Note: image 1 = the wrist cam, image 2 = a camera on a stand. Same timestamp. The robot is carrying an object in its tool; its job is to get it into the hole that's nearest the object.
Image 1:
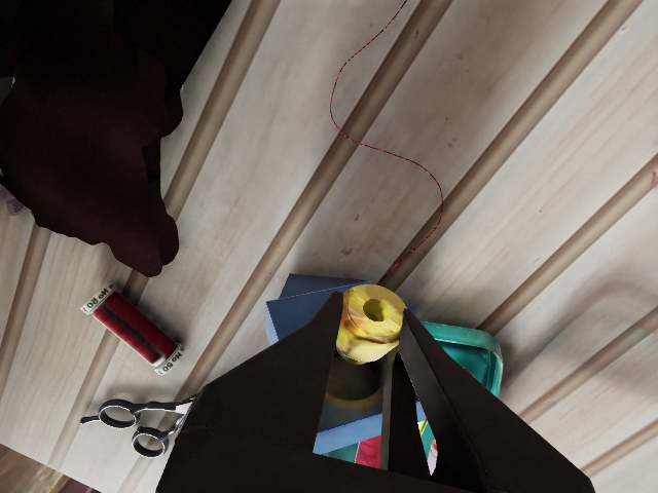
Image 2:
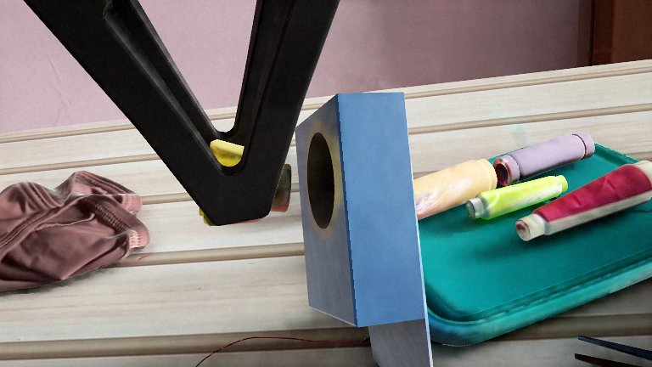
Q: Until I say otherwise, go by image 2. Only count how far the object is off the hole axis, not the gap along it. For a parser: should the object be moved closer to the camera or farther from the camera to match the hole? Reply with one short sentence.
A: It should be moved closer to the camera.
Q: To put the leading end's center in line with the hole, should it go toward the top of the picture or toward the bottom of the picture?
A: up
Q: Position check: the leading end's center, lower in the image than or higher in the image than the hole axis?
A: lower
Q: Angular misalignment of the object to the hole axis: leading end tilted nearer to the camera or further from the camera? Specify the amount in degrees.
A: nearer, 6 deg
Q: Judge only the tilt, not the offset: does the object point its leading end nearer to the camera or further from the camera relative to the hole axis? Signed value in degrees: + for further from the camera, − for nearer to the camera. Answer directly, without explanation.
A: -6
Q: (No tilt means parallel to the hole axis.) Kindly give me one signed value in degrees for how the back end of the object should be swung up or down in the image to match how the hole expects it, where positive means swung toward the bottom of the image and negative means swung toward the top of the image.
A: +7°
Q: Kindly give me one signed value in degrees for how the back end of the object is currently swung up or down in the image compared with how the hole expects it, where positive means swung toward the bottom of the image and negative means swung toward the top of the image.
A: -7°
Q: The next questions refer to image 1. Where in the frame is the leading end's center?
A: (355, 347)
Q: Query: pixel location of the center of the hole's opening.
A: (348, 365)
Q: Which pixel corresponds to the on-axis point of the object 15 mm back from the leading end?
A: (368, 323)
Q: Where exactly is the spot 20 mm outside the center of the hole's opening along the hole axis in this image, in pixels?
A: (357, 330)
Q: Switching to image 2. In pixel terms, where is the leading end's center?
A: (288, 188)
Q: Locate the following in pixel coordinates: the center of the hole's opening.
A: (319, 181)
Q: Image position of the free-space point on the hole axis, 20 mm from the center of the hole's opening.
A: (247, 185)
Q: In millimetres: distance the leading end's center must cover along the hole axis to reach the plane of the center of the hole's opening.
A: 8.5 mm
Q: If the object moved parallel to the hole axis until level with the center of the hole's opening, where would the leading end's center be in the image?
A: (318, 186)
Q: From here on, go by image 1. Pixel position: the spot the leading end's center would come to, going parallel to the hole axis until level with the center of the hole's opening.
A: (351, 361)
